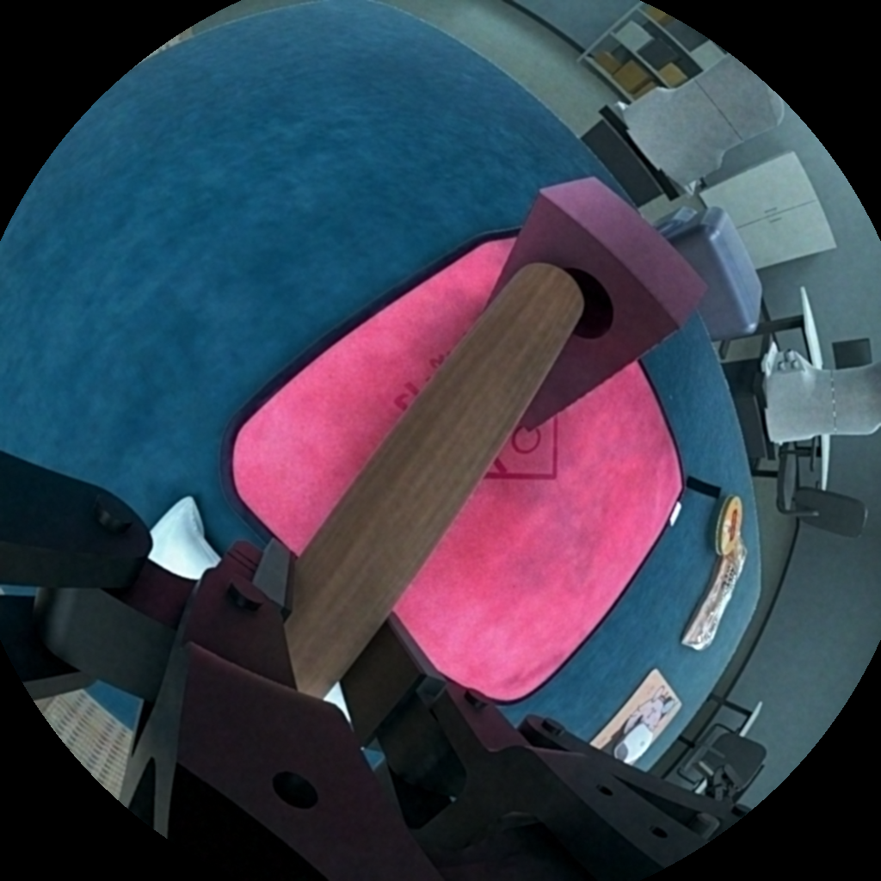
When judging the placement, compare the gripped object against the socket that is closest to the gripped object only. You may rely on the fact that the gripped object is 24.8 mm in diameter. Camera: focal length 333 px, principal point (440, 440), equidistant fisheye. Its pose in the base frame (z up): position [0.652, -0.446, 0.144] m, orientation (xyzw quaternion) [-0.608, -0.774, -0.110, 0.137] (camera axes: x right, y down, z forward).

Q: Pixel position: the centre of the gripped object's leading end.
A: (550, 291)

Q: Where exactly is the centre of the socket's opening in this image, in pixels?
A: (578, 304)

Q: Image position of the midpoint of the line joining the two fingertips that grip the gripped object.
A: (315, 616)

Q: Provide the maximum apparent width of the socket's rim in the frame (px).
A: 80

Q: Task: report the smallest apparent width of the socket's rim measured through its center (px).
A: 57

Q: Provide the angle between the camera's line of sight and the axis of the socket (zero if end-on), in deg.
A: 41

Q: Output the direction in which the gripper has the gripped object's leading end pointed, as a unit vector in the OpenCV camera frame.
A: [0.56, -0.79, 0.26]

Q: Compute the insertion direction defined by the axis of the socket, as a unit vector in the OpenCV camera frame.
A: [0.74, -0.62, 0.27]

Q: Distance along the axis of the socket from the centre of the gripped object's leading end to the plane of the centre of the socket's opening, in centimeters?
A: 0.3 cm

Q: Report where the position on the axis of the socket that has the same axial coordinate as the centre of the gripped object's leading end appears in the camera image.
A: (573, 308)

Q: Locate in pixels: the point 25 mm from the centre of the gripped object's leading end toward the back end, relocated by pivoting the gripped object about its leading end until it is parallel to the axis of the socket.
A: (501, 324)

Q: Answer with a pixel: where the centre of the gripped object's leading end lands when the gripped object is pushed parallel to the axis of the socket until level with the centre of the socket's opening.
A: (555, 288)

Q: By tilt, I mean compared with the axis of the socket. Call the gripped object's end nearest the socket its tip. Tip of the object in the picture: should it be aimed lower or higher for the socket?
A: lower

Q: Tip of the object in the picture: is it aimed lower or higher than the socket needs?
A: higher

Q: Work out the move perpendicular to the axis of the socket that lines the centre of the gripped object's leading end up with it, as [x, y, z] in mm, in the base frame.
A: [5.1, 6.5, 4.9]

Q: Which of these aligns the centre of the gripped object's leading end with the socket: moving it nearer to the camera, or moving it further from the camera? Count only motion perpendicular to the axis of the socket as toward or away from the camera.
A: nearer

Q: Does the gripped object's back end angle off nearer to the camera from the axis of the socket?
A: yes

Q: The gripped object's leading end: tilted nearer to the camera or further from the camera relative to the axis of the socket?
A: further

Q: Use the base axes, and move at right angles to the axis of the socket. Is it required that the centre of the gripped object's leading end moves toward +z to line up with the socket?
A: yes

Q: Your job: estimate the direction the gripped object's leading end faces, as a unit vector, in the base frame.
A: [-0.91, 0.41, -0.05]
